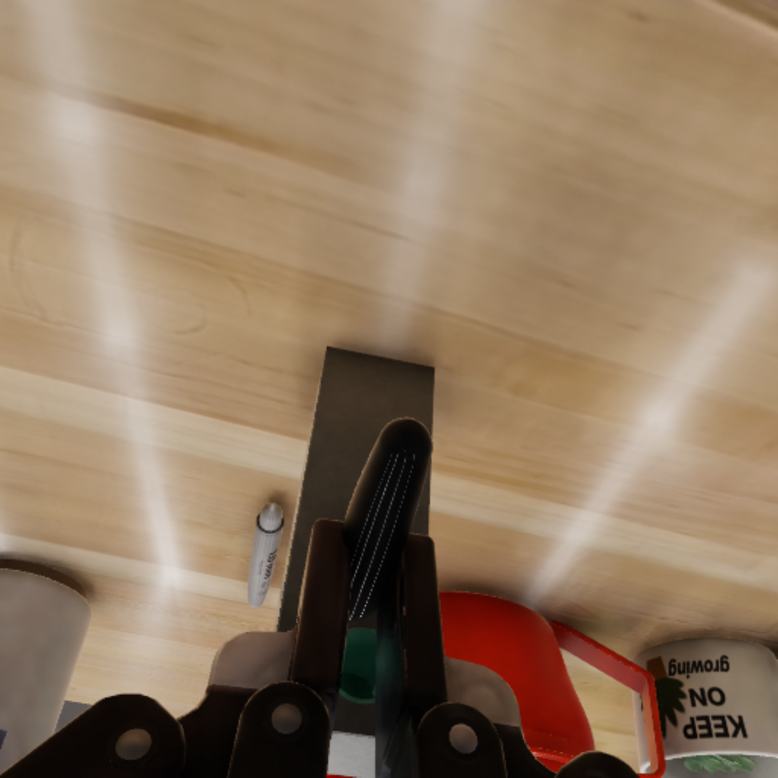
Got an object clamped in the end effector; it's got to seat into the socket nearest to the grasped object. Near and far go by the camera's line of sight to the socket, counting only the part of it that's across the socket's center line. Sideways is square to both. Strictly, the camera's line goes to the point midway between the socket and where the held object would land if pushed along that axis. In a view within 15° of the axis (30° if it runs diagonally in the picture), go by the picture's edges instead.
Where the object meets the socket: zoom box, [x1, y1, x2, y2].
[170, 440, 470, 740]
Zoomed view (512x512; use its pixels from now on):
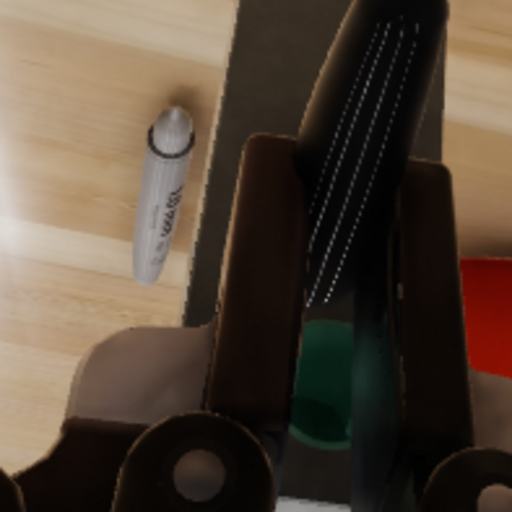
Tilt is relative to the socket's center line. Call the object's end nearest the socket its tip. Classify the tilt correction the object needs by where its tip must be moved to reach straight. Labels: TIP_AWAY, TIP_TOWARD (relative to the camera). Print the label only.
TIP_AWAY
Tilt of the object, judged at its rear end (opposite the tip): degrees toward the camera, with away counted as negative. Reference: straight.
-7°
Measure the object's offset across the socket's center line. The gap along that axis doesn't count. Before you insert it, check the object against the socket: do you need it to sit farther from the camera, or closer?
Closer
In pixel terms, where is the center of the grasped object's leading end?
[314, 262]
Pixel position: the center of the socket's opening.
[334, 379]
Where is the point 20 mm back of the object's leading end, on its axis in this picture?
[347, 166]
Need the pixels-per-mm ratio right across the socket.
7.8
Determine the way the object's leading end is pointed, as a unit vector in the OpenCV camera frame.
[-0.21, 0.72, 0.67]
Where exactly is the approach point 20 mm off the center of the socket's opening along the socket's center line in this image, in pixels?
[365, 325]
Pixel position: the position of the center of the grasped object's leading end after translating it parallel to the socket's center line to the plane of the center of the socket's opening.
[286, 326]
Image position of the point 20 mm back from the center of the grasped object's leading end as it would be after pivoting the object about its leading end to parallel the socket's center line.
[346, 188]
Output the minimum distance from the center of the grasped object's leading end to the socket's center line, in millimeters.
9.2
